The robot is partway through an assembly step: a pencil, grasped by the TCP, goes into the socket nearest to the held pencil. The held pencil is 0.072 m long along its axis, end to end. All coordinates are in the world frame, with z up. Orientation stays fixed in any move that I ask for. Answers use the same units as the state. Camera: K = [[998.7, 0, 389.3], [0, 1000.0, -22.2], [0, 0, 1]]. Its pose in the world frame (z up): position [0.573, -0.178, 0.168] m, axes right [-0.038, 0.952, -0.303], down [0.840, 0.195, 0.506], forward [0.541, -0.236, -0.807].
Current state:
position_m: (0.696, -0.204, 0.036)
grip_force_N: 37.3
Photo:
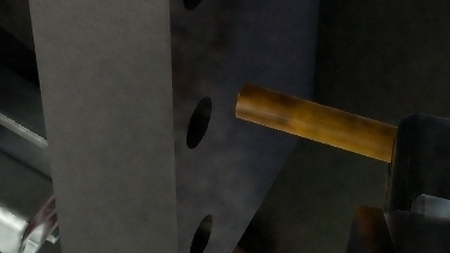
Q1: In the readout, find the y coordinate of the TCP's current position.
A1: -0.204 m

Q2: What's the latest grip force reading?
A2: 37.3 N
